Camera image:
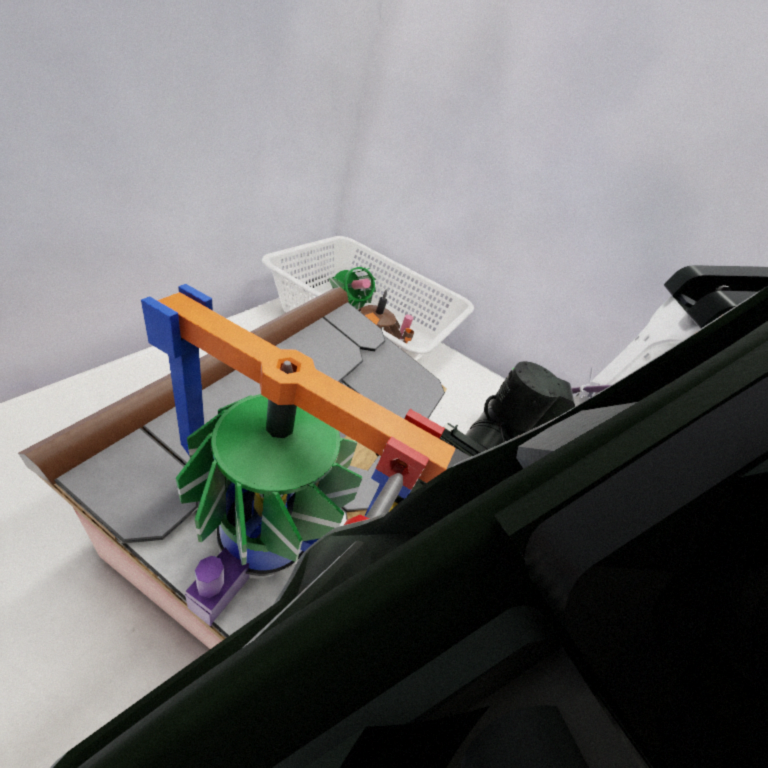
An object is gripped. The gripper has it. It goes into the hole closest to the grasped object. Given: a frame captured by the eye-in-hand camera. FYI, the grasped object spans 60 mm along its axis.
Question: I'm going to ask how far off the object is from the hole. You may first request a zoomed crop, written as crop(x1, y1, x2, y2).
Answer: crop(320, 420, 450, 550)
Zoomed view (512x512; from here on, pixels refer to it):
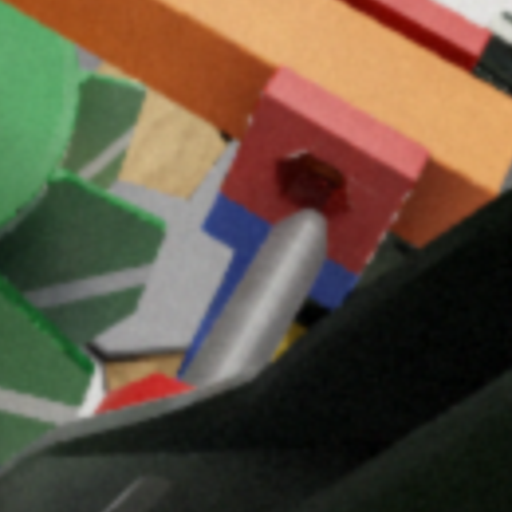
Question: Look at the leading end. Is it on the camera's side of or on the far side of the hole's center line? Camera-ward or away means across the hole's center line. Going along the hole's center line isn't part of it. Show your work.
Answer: Leading end at [311, 221], hole at [311, 186]
Gap along the axis ≈ 6.4 mm
Pushed straight in, it lands at [336, 179]
Its miss has a component of 18.7 px towards the camera
Scale that way ≈ 6.16 px/mm
Offset = 18.7 / 6.16 = 3.0 mm
=> Camera's side
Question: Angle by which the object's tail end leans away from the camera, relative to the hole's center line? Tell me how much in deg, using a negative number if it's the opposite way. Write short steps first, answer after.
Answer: Leading end at [311, 221]
20 mm back along its center line: [237, 351]
If it were straight, that would be at [223, 375]
The difference has a component of 24.3 px towards the camera
At about 6.19 px/mm, that's 24.3 / 6.19 = 3.9 mm
Its tail end leans asin(3.9 / 20) = 11° that way, so its leading end points away from the camera
=> -11
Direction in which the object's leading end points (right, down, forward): [0.36, -0.36, 0.86]
